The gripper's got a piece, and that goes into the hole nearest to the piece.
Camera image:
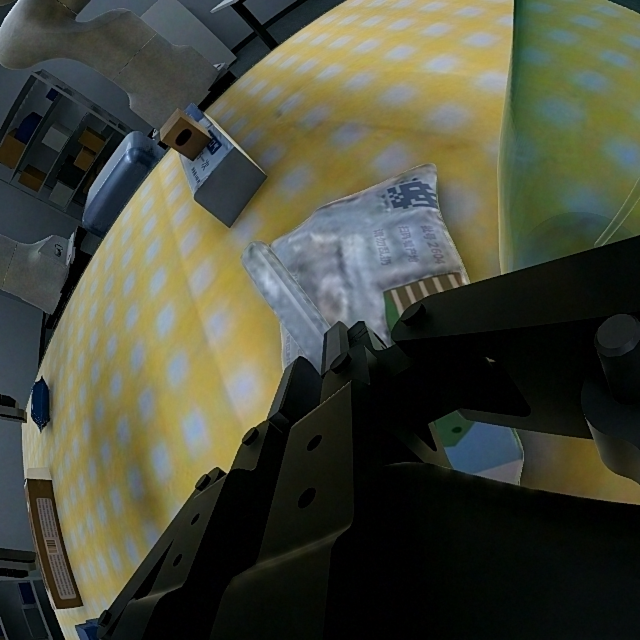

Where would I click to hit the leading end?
(248, 245)

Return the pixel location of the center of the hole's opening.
(183, 137)

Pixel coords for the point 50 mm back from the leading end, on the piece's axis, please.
(310, 336)

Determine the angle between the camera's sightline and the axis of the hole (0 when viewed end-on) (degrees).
18.3°

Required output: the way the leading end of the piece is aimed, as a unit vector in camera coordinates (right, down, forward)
[-0.55, -0.77, 0.31]

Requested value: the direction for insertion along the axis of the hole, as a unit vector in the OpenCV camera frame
[-0.43, -0.74, 0.52]

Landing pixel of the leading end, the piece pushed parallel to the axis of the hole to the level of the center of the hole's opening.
(195, 132)

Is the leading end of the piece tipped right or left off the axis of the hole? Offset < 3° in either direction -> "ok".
Left

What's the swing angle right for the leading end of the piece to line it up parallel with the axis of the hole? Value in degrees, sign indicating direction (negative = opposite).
7.0

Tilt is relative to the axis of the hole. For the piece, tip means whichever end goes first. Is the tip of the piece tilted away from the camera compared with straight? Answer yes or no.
no

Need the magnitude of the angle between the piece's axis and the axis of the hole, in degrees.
14.2°
